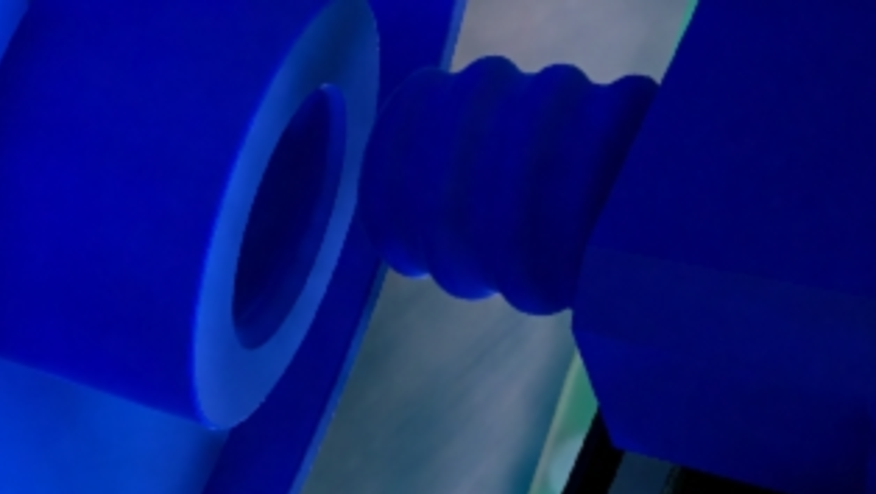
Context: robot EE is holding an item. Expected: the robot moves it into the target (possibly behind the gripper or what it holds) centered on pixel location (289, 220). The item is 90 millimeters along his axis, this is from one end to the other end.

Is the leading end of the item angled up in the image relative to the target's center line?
no
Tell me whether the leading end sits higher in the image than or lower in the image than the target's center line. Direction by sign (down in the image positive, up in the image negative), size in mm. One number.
-7.9
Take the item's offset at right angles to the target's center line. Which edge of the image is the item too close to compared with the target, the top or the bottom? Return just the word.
top
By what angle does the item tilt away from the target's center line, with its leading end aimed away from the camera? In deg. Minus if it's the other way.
9
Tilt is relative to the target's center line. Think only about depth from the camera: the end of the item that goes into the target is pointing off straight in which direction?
Away from the camera
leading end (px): [394, 159]
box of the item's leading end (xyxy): [349, 64, 436, 251]
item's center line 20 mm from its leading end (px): [603, 198]
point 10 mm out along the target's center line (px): [387, 246]
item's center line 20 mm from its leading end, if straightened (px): [607, 211]
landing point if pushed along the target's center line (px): [317, 140]
